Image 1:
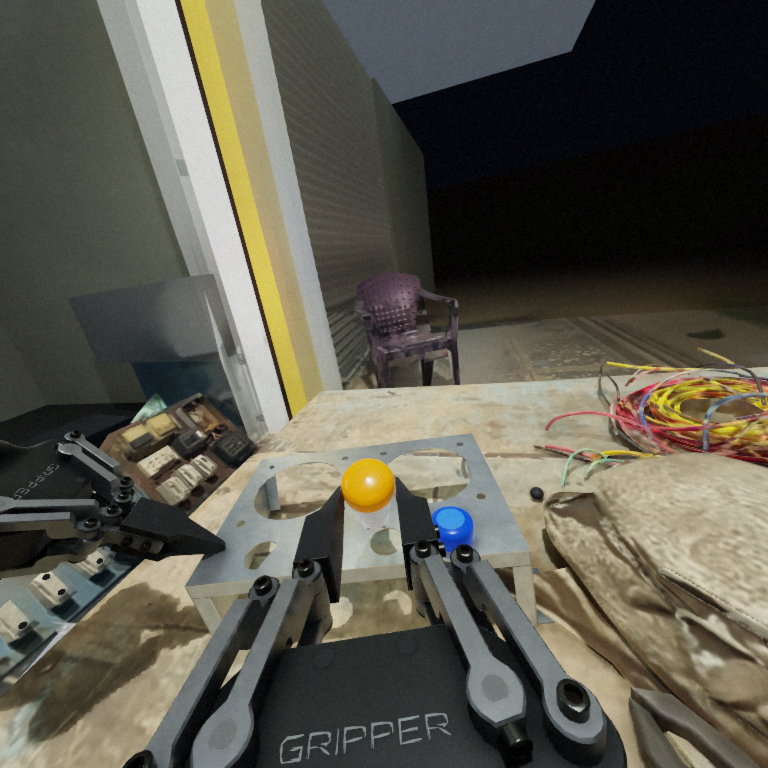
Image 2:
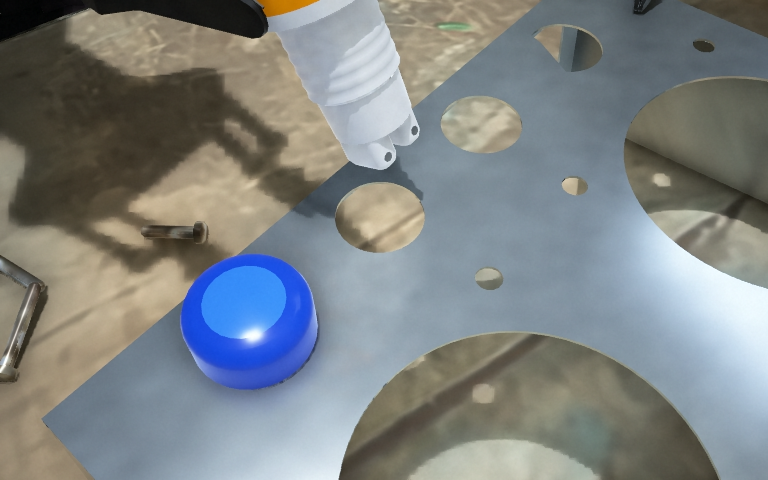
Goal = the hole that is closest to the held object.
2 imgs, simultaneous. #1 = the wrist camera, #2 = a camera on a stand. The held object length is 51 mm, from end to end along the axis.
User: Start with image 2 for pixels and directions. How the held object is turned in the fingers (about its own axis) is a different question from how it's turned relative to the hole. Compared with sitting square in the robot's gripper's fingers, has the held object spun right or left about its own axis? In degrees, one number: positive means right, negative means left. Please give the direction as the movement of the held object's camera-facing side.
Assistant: -2

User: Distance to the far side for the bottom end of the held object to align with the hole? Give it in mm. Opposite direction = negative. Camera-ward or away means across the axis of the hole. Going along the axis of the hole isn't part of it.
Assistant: -4

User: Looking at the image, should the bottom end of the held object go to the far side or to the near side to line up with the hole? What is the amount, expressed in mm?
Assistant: 4 mm to the near side

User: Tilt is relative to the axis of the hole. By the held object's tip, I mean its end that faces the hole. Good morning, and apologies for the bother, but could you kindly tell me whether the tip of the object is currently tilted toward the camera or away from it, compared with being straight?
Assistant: Toward
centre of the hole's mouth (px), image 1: (387, 541)
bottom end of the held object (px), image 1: (375, 520)
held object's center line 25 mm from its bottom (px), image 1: (371, 501)
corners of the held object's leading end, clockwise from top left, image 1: (364, 512), (386, 509), (388, 528), (365, 531)
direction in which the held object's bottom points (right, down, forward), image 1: [0.08, 0.71, 0.70]
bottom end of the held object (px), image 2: (387, 151)
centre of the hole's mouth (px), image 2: (379, 216)
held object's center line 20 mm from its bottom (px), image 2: (352, 74)
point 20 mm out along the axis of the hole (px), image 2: (377, 159)
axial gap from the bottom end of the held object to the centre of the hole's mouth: 18 mm
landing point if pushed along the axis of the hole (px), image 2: (388, 203)
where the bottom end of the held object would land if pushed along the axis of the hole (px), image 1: (380, 542)

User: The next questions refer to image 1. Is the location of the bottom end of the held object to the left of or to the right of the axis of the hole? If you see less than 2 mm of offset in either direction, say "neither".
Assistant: left

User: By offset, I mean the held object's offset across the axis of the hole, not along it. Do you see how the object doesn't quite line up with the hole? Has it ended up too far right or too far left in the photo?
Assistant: It's ended up too far left.
